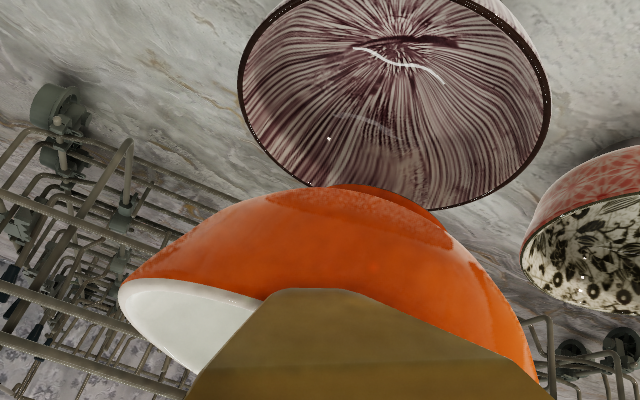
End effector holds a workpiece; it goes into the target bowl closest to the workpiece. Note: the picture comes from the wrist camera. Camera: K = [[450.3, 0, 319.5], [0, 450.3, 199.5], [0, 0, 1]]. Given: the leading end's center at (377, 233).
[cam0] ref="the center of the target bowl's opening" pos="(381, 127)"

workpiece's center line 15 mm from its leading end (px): (362, 270)
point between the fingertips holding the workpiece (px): (313, 302)
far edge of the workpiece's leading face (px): (368, 268)
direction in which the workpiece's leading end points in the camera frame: [0.37, -0.75, 0.54]
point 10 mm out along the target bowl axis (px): (377, 146)
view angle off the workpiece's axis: 58°
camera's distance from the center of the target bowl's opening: 17.4 cm
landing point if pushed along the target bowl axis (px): (393, 144)
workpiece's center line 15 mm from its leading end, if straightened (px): (369, 272)
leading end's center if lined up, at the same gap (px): (362, 217)
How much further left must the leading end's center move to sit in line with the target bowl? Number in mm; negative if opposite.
+5.9
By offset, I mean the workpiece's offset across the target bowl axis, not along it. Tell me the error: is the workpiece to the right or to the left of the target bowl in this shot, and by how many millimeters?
To the right, 5.9 millimeters
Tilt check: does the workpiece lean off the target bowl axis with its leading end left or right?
right
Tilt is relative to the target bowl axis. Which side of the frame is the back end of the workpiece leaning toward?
Left
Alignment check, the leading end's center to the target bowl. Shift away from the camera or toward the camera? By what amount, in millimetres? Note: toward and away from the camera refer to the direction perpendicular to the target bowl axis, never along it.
8.2 mm toward
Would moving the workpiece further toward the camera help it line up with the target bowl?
Yes
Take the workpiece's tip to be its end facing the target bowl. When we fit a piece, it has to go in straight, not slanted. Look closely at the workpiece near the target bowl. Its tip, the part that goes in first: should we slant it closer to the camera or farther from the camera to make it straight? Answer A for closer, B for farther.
A
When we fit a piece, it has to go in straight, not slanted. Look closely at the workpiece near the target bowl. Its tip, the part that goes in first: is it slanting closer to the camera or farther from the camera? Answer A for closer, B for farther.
B
